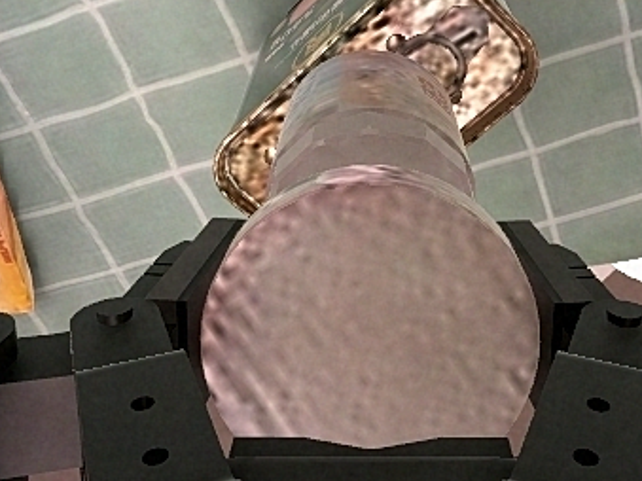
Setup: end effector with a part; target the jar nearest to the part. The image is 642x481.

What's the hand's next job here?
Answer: Swing the part's back end 16° to the far side, pivoting on its leading end. Move the part 0.96 cm to the far side. Then slide it straight on.
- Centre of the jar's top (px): (371, 222)
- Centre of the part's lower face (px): (370, 316)
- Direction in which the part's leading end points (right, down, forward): [-0.02, -0.16, 0.99]
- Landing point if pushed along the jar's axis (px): (370, 186)
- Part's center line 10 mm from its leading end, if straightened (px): (371, 360)
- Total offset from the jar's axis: 0.96 cm
